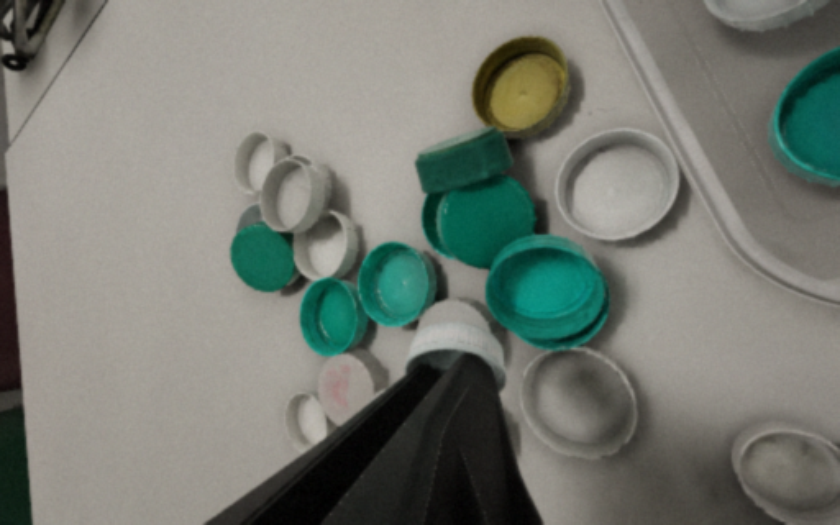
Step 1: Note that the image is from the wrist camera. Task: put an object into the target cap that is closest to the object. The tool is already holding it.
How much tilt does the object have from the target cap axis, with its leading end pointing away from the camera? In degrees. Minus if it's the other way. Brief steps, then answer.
Leading end at (456, 347)
10 mm back along its center line: (454, 378)
If it were straight, that would be at (451, 373)
The difference has a component of 4.8 px away from the camera
At about 2.55 px/mm, that's 4.8 / 2.55 = 1.9 mm
Its rear end leans asin(1.9 / 10) = 11° that way, so its leading end points toward the camera
So: -11

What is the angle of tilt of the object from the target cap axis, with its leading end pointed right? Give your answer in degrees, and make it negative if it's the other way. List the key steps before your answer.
Leading end at (456, 347)
10 mm back along its center line: (454, 378)
If it were straight, that would be at (451, 373)
The difference has a component of 3.1 px right
At about 3.69 px/mm, that's 3.1 / 3.69 = 0.8 mm
Its rear end leans asin(0.8 / 10) = 5° that way, so its leading end points left
So: -5

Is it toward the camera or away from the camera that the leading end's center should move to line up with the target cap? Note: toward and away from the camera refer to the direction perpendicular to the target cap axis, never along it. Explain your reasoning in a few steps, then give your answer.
Leading end at (456, 347), target cap at (542, 296)
Gap along the axis ≈ 34.7 mm
Pushed straight in, it lands at (471, 280)
Its miss has a component of 9.3 px toward the camera
Scale that way ≈ 2.26 px/mm
Offset = 9.3 / 2.26 = 4.1 mm
So: Away

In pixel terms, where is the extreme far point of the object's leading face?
(457, 371)

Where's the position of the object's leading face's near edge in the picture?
(456, 318)

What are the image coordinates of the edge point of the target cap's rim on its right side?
(601, 302)

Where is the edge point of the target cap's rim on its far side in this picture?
(536, 337)

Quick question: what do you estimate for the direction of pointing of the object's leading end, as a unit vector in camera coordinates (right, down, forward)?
[0.14, -0.68, 0.72]

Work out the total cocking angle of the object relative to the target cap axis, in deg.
12
